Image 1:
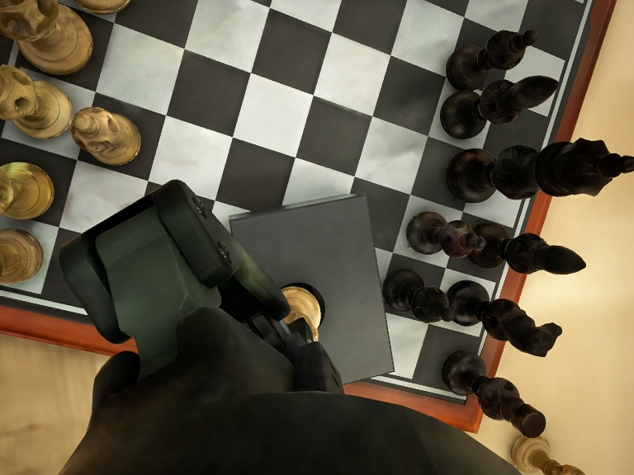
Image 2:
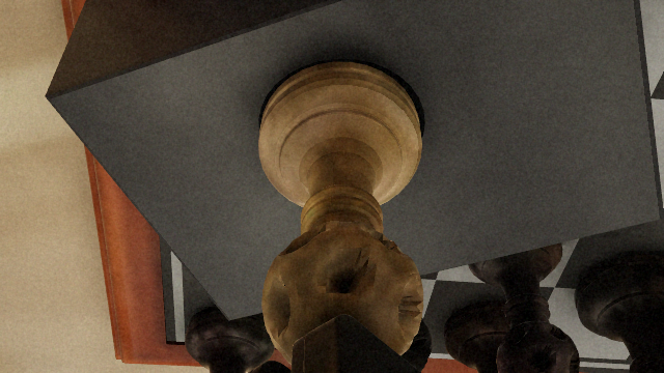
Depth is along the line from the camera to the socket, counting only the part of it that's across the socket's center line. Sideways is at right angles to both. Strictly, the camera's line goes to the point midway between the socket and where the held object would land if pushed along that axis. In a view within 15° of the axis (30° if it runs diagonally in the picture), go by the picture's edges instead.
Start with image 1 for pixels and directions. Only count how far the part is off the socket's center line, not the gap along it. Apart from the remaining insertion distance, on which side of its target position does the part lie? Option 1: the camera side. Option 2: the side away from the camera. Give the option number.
1
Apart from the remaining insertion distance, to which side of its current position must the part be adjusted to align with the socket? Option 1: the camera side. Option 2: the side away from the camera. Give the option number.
2
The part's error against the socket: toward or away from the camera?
Toward
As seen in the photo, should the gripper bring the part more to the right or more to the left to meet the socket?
It should bring it more to the right.
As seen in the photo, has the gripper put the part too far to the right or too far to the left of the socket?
It has put it too far to the left.
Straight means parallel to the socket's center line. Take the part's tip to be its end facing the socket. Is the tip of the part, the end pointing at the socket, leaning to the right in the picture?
Yes
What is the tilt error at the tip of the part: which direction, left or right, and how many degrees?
Right, 6°
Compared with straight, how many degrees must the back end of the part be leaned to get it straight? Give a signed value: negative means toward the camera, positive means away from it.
+6°
